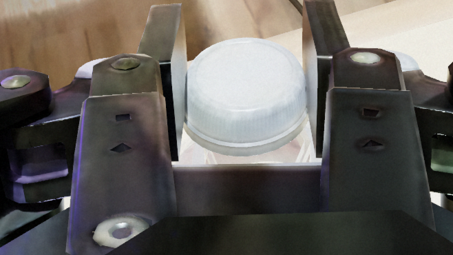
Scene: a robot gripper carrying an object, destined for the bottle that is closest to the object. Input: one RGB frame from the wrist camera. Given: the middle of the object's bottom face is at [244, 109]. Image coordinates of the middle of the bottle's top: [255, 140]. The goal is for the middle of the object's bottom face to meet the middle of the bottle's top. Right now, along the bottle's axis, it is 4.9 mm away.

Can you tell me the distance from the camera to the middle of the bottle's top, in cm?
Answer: 17.3 cm
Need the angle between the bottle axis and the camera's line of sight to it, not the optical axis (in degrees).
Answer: 24.4 deg
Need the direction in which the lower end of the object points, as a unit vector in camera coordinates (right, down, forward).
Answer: [0.07, 0.75, 0.66]
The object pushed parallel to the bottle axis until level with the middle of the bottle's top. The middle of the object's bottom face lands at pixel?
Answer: [245, 118]
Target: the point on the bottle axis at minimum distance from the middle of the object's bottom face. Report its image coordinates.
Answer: [254, 132]
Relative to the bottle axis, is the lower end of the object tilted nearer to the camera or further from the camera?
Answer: Nearer
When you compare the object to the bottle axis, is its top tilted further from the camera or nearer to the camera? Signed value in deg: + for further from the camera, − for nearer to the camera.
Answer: 17.7
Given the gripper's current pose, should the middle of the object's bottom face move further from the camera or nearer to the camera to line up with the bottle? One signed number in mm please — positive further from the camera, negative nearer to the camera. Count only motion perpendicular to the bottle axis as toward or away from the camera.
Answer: -6
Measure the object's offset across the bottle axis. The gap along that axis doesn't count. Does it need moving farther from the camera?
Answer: No.
